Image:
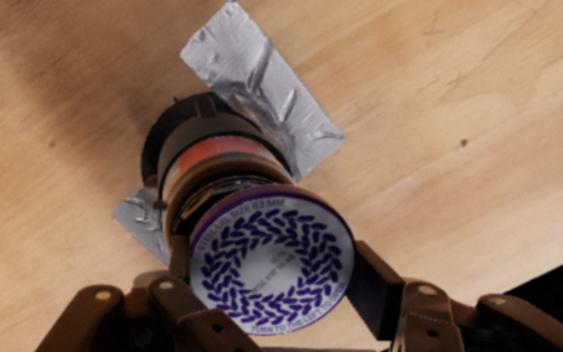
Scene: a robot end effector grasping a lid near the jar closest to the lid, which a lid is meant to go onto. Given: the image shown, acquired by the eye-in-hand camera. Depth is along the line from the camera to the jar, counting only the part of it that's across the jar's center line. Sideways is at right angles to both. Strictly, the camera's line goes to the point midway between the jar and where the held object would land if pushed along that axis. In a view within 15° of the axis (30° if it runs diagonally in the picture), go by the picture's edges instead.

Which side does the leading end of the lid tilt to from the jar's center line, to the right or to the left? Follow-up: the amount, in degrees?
3° right
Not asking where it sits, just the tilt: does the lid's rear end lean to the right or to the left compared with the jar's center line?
left
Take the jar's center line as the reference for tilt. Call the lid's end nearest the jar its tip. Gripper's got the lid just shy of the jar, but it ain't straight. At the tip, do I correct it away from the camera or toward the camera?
Away
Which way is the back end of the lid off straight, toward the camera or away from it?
Away from the camera, by 2°.
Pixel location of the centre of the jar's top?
[244, 253]
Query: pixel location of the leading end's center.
[266, 258]
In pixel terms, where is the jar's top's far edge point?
[266, 307]
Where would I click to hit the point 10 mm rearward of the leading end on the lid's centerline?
[271, 271]
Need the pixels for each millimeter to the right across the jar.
2.4
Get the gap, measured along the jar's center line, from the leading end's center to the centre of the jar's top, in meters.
0.005
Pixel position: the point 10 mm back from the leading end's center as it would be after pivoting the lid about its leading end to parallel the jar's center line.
[272, 270]
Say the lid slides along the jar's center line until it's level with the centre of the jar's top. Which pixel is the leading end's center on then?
[263, 251]
